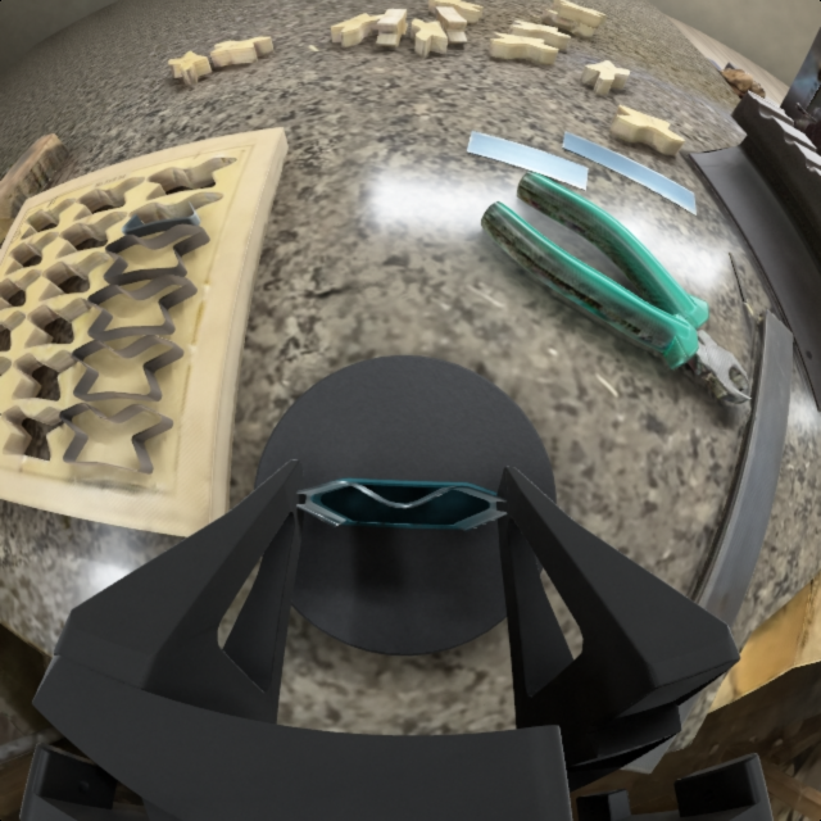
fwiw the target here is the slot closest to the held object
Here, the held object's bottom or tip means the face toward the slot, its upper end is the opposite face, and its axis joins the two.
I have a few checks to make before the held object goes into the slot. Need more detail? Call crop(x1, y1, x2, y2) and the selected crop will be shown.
crop(190, 350, 540, 700)
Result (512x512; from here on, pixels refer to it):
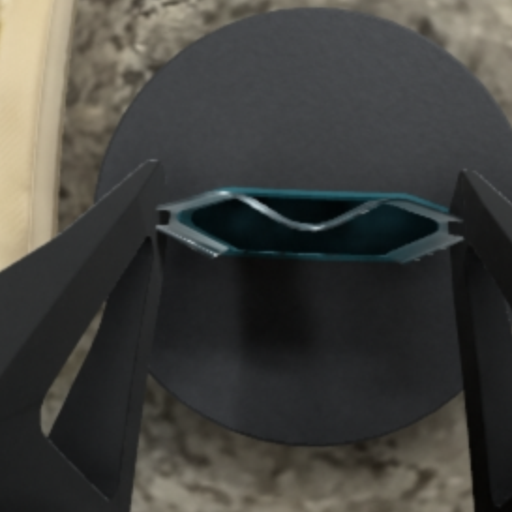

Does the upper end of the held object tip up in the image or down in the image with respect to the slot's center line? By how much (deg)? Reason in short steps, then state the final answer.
Bottom at (308, 226)
20 mm back along its center line: (309, 229)
If it were straight, that would be at (308, 223)
The difference has a component of 5.1 px down in the image
At about 5.25 px/mm, that's 5.1 / 5.25 = 1.0 mm
Its upper end leans asin(1.0 / 20) = 3° that way, so its bottom points up in the image
Answer: 3° down

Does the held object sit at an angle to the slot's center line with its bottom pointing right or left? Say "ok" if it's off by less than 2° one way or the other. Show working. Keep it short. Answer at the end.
Bottom at (308, 226)
20 mm back along its center line: (309, 229)
If it were straight, that would be at (308, 223)
The difference has a component of 0.8 px right
At about 5.3 px/mm, that's 0.8 / 5.3 = 0.2 mm
Its upper end leans asin(0.2 / 20) = 1° that way, so its bottom points left
Answer: ok
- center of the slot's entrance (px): (315, 225)
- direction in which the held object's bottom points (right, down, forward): [-0.03, 0.21, 0.98]

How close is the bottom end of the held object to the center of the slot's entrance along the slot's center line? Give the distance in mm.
Can't tell exactly from nearly end-on: probably 0 to 4 mm. A side view would help.
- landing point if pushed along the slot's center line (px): (308, 226)
